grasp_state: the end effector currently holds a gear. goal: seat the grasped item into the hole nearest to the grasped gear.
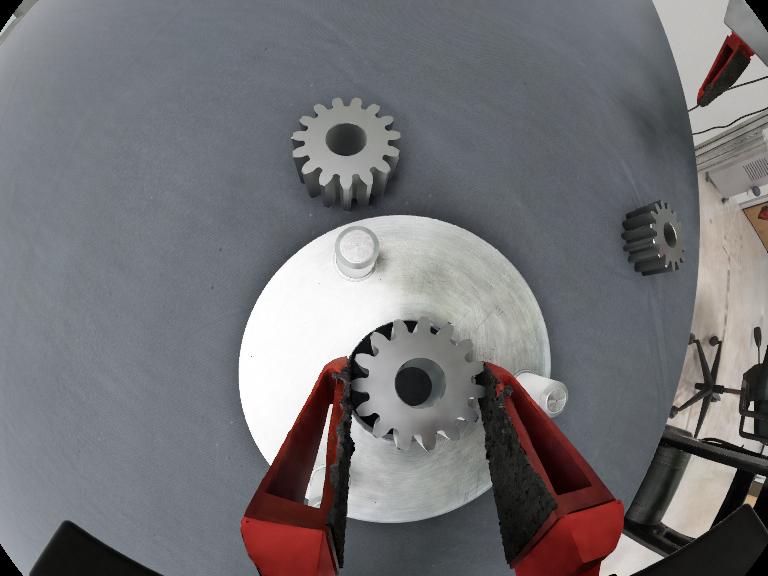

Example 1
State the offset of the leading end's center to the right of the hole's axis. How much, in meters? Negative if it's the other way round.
0.0000
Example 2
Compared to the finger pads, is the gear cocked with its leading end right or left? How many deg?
0°
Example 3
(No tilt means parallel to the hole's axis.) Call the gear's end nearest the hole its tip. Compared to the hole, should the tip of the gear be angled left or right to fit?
Left.
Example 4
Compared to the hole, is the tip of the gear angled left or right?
Right.
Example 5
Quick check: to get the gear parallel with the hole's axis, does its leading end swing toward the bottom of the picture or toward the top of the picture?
up
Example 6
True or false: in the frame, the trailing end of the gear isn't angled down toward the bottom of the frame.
True
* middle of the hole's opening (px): [408, 383]
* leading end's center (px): [412, 386]
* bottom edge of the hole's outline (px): [407, 441]
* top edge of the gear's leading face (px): [410, 332]
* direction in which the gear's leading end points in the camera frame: [-0.02, 0.34, 0.94]
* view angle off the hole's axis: 16°
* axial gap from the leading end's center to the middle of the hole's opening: 0.0077 m
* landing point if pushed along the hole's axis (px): [408, 382]
